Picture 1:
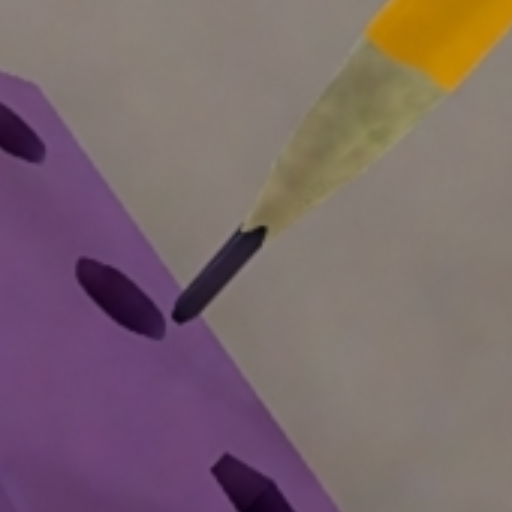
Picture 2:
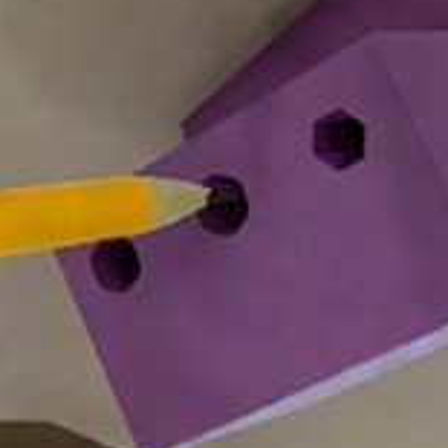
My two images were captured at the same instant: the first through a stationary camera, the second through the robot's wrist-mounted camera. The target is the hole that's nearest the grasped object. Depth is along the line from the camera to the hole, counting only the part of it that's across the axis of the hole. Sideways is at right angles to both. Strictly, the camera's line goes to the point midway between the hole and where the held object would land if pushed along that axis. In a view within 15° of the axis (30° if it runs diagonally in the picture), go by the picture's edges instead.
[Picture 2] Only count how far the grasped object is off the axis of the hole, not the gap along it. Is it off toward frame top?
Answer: Yes
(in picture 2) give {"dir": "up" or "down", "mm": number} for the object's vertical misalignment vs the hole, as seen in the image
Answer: {"dir": "up", "mm": 1.6}
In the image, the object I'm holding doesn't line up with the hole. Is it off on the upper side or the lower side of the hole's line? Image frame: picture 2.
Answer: upper
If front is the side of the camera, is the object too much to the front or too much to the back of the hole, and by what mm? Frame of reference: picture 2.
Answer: Too much to the front, 5.0 mm.
